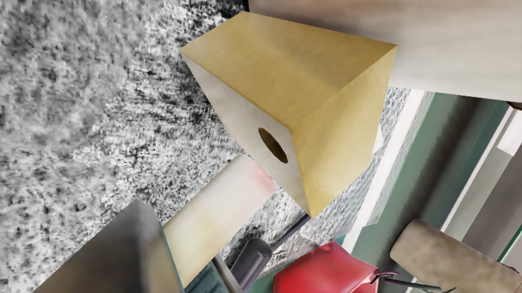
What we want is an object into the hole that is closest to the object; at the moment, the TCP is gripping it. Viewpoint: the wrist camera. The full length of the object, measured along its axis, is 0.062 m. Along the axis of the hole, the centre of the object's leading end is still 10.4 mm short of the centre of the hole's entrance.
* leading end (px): (259, 170)
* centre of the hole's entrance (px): (272, 145)
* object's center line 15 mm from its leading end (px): (213, 216)
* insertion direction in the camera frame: [0.77, -0.60, 0.20]
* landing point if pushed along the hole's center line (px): (290, 144)
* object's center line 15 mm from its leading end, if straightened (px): (208, 210)

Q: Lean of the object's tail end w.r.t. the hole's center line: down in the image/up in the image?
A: down

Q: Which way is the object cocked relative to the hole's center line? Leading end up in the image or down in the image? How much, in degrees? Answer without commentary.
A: 6° up

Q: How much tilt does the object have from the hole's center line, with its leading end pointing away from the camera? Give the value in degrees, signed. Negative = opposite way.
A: 1

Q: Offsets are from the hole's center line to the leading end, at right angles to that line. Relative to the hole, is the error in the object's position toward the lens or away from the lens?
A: Toward the lens

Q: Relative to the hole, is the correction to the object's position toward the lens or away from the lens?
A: Away from the lens
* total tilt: 6°
